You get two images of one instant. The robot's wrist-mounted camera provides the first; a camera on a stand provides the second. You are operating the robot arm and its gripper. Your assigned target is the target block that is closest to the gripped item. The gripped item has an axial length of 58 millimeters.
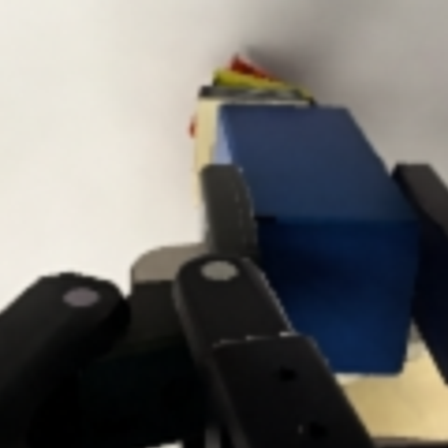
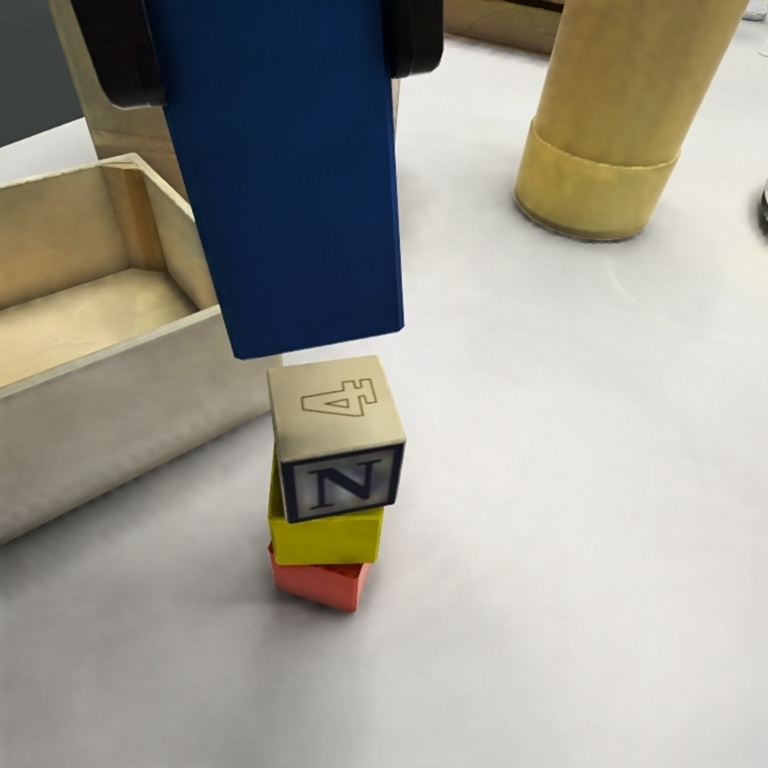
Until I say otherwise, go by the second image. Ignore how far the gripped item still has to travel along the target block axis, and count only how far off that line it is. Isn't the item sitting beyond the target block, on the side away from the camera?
No
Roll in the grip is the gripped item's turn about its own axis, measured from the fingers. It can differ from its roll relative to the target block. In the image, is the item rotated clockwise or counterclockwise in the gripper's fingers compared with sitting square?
clockwise
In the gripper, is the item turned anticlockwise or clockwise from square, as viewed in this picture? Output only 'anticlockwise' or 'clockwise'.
clockwise
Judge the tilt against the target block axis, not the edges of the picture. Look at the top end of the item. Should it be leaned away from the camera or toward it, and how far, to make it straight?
Toward the camera, 10 degrees
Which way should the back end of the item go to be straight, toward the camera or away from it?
Toward the camera, by 10°.
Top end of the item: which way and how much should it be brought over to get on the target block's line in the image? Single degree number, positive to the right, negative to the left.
7°
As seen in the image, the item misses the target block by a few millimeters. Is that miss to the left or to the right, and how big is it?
To the left, 4 mm
